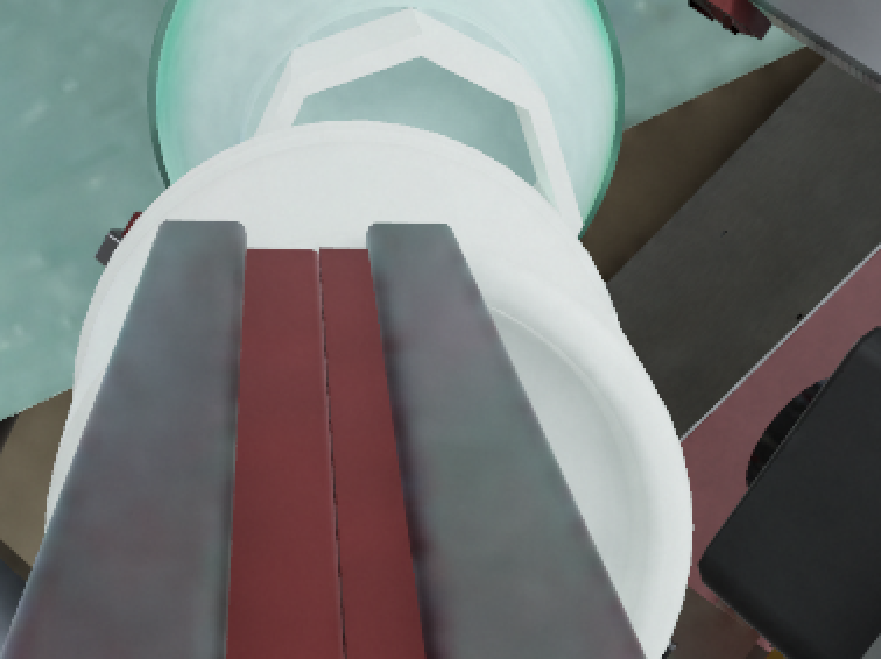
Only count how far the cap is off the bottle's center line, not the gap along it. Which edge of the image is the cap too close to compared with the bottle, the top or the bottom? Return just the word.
bottom
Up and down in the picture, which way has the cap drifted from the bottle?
Down
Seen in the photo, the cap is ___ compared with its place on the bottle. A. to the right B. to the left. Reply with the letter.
B
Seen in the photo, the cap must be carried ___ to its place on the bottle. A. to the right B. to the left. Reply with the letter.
A
